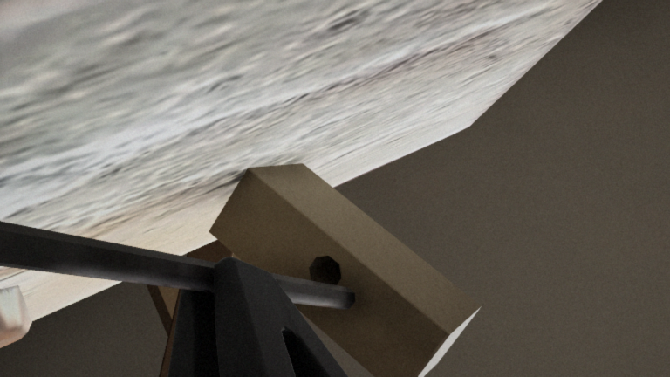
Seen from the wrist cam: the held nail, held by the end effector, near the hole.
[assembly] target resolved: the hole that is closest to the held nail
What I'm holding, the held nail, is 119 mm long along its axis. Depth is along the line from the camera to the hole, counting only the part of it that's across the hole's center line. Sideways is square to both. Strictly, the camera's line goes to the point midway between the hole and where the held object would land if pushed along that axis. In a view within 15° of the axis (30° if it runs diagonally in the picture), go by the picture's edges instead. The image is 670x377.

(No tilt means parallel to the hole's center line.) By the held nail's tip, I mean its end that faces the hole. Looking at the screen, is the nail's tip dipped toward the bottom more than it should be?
Yes
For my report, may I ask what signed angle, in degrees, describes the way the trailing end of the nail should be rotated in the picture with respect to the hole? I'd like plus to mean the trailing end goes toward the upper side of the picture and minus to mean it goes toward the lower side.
-14°
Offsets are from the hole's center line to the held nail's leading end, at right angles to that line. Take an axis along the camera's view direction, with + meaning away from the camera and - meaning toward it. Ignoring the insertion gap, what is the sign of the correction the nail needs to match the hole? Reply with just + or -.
+
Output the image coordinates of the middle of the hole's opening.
(325, 272)
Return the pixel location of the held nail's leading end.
(346, 298)
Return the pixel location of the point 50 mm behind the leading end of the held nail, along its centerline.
(238, 281)
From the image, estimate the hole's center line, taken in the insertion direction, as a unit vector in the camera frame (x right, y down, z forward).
[0.40, -0.06, 0.92]
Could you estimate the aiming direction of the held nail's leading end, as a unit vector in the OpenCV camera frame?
[0.41, 0.19, 0.89]
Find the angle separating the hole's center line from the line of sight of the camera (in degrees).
26°
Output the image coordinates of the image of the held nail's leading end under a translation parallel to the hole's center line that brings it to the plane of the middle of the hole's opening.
(349, 296)
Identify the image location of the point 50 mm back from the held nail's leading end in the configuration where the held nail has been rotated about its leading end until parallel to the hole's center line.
(241, 351)
